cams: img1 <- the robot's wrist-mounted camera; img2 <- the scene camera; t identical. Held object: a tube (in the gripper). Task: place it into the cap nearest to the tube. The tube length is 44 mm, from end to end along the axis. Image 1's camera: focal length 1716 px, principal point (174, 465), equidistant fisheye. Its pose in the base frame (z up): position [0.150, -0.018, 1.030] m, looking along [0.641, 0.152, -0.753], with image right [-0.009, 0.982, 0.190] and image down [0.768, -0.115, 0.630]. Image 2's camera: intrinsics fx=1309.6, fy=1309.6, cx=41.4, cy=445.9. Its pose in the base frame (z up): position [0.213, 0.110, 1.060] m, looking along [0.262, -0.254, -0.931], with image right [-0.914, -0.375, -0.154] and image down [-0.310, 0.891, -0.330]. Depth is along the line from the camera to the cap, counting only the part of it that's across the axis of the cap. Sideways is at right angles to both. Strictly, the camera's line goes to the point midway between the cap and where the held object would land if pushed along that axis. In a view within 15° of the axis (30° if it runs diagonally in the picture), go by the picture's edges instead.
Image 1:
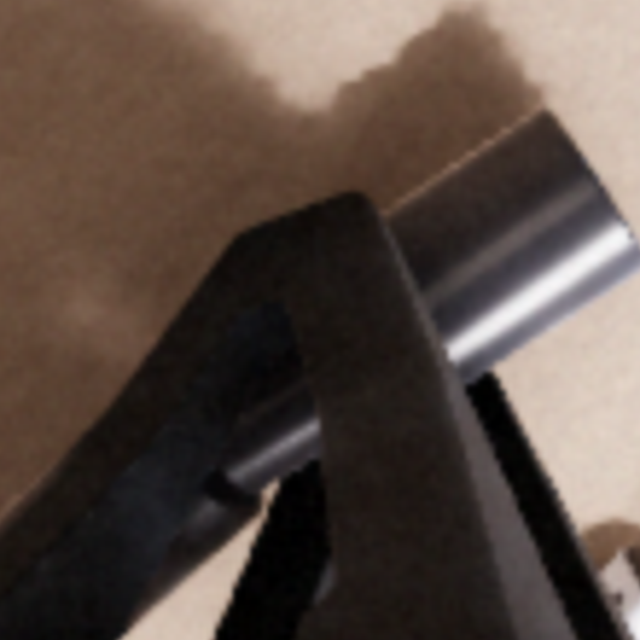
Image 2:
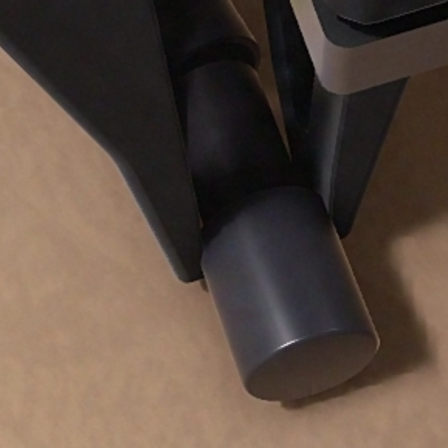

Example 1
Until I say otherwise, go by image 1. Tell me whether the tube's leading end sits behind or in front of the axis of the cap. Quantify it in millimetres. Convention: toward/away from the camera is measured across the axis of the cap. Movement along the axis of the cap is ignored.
0 mm
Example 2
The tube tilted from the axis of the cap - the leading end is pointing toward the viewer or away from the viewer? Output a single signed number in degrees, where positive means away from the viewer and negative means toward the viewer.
-4.1
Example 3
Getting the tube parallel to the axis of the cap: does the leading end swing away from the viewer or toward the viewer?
away
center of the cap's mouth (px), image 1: (202, 445)
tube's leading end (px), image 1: (219, 434)
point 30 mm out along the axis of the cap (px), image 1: (427, 236)
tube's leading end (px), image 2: (210, 94)
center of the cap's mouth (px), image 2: (205, 84)
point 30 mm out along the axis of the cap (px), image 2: (308, 255)
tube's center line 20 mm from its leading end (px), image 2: (254, 213)
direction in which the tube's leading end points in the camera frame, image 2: [-0.24, -0.89, 0.39]
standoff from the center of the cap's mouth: 2 mm
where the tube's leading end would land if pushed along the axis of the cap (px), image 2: (203, 83)
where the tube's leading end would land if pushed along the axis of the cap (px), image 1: (204, 448)
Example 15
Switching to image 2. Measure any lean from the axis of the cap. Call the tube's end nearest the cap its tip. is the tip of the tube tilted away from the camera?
yes
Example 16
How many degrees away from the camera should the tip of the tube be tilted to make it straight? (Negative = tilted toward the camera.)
-4.6°
